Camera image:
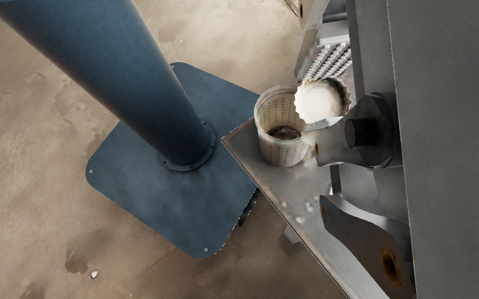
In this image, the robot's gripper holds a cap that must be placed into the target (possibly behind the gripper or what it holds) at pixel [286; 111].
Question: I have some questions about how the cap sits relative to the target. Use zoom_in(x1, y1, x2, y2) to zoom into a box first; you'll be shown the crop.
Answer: zoom_in(180, 0, 420, 240)
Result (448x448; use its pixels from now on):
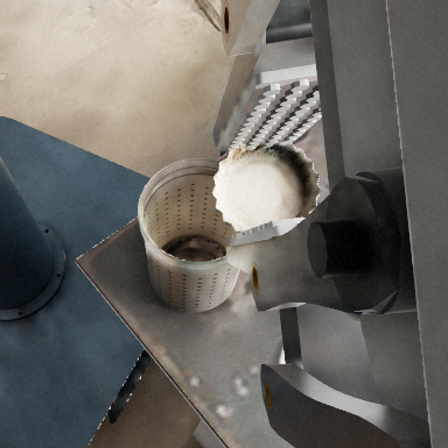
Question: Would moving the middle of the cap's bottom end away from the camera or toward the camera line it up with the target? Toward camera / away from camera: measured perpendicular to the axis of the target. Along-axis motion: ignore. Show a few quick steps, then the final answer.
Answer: Lower end at (261, 191), target at (198, 208)
Gap along the axis ≈ 7.7 mm
Pushed straight in, it lands at (257, 204)
Its miss has a component of 12.9 px away from the camera
Scale that way ≈ 2.82 px/mm
Offset = 12.9 / 2.82 = 4.6 mm
Answer: Toward
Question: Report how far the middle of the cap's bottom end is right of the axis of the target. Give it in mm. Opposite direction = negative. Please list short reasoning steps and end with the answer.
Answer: Lower end at (261, 191), target at (198, 208)
Gap along the axis ≈ 7.7 mm
Pushed straight in, it lands at (257, 204)
Its miss has a component of 57.2 px right
Scale that way ≈ 3.3 px/mm
Offset = 57.2 / 3.3 = 17.3 mm
Answer: 17.3
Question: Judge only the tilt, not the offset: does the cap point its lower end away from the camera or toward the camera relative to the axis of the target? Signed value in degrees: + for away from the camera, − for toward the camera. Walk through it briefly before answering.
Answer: Lower end at (261, 191)
10 mm back along its center line: (268, 185)
If it were straight, that would be at (267, 171)
The difference has a component of 12.3 px toward the camera
At about 3.12 px/mm, that's 12.3 / 3.12 = 3.9 mm
Its rear end leans asin(3.9 / 10) = 23° that way, so its lower end points away from the camera
Answer: 23
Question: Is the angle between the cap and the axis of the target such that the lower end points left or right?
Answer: Left
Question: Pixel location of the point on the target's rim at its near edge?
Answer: (186, 261)
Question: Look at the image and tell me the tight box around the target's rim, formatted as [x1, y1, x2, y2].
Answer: [140, 159, 259, 262]
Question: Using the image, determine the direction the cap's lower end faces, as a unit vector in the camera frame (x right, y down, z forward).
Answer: [0.11, -0.04, 0.99]
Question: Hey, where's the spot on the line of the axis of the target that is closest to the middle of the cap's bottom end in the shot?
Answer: (199, 195)
